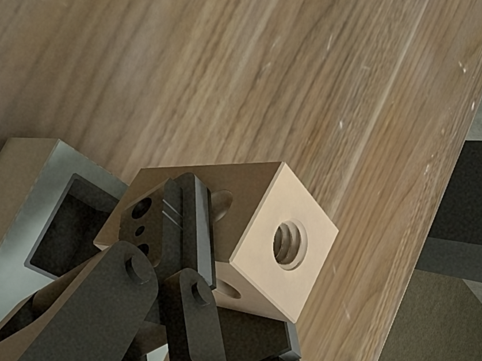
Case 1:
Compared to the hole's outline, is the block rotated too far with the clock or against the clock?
with

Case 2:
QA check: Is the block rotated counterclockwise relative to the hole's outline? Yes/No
No

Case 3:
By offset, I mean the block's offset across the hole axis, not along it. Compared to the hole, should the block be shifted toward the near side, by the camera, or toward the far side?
Toward the near side, 12.0 mm.

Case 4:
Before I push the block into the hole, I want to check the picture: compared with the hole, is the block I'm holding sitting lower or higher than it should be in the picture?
higher

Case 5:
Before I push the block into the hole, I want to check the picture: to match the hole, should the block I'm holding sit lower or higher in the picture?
lower

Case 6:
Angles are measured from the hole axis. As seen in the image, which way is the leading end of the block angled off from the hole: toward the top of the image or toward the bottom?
bottom

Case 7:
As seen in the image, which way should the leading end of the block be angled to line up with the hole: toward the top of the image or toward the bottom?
top

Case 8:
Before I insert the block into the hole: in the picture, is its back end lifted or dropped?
Lifted
